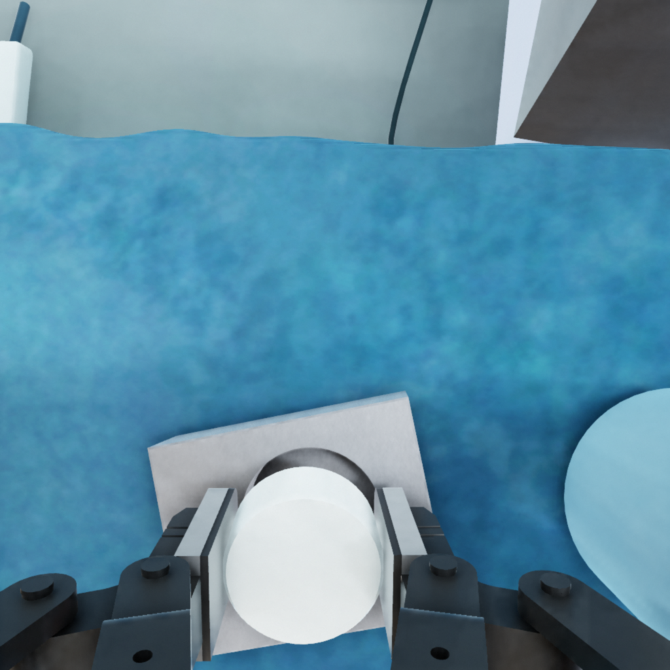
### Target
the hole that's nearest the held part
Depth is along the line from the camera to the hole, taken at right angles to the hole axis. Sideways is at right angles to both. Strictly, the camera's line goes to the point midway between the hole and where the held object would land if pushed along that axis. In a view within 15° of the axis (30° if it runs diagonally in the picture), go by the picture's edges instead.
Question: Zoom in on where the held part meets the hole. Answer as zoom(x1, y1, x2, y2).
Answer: zoom(170, 380, 450, 660)
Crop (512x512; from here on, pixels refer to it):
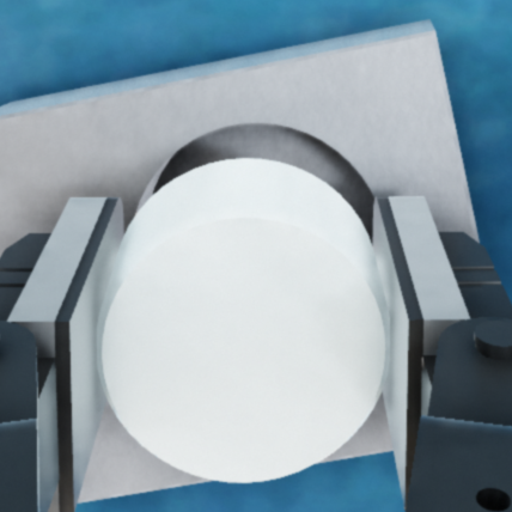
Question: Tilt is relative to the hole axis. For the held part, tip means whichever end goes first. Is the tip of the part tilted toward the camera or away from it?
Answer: toward
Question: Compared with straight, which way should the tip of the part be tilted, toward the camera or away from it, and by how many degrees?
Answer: Away from the camera, 6°
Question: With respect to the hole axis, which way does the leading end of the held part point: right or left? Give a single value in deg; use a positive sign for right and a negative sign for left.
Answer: -10
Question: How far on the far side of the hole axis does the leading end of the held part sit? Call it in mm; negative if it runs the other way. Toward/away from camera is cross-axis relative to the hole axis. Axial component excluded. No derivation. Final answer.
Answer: 0.5
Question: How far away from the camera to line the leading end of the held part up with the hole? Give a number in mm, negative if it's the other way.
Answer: -0.5
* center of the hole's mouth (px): [258, 254]
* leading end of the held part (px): [246, 285]
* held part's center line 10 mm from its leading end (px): [245, 322]
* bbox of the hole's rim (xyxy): [131, 123, 387, 385]
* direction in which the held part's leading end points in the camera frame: [-0.04, -0.13, 0.99]
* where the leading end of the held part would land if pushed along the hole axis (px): [257, 257]
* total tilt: 12°
